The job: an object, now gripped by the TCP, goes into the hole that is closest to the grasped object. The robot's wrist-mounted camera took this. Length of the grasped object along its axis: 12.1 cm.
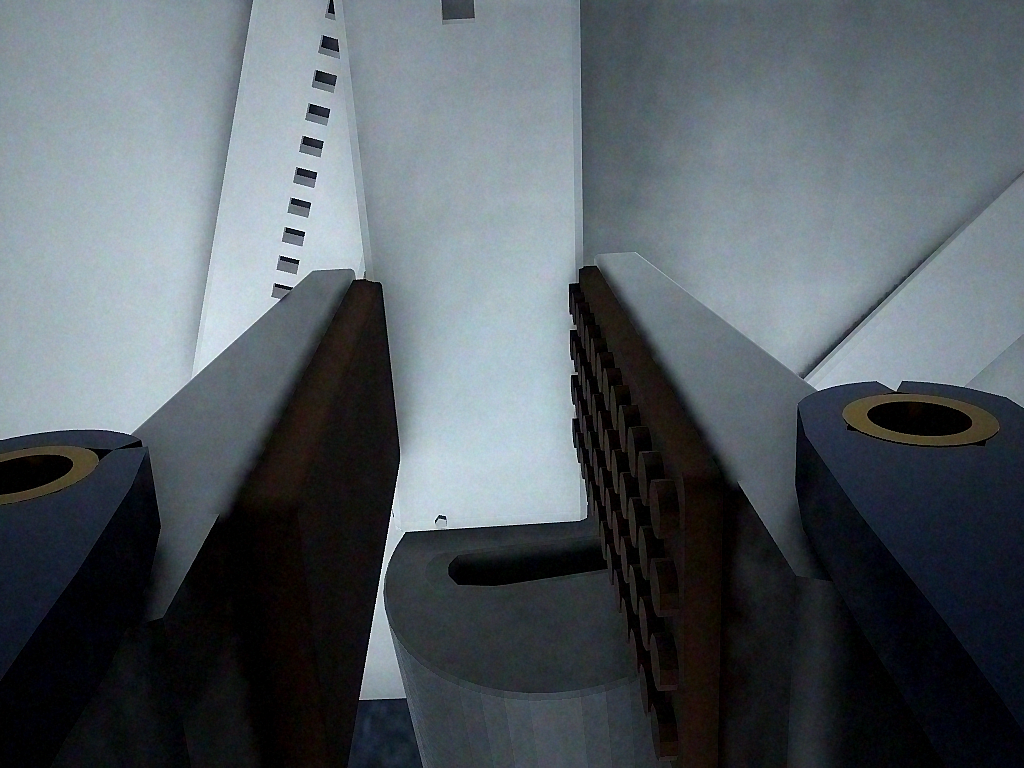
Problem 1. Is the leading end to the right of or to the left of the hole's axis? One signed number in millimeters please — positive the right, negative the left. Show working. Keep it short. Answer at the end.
Leading end at (491, 522), hole at (550, 561)
Gap along the axis ≈ 2.3 mm
Pushed straight in, it lands at (493, 537)
Its miss has a component of 52.8 px to the left
Scale that way ≈ 8.87 px/mm
Offset = 52.8 / 8.87 = 6.0 mm
So: -6.0
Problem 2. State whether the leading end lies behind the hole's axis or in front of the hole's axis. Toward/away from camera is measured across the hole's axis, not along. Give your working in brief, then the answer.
Leading end at (491, 522), hole at (550, 561)
Gap along the axis ≈ 2.3 mm
Pushed straight in, it lands at (493, 537)
Its miss has a component of 31.4 px away from the viewer
Scale that way ≈ 5.87 px/mm
Offset = 31.4 / 5.87 = 5.3 mm
So: Behind
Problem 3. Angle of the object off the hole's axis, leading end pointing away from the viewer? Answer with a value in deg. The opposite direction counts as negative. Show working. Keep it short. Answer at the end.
If it were straight, the object would be seen about 51° from end-on
It's seen about 55° from end-on
Its rear end leans 55 - 51 = 4° away from the viewer, so its leading end points toward the viewer
So: -4
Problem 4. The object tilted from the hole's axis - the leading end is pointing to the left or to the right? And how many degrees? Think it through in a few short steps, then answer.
Leading end at (491, 522)
50 mm back along its center line: (461, 66)
If it were straight, that would be at (423, 78)
The difference has a component of 39.2 px to the right
At about 11.23 px/mm, that's 39.2 / 11.23 = 3.5 mm
Its rear end leans asin(3.5 / 50) = 4° that way, so its leading end points to the left
So: Left, 4 deg
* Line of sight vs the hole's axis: 48 deg
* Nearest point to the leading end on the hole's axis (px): (548, 545)
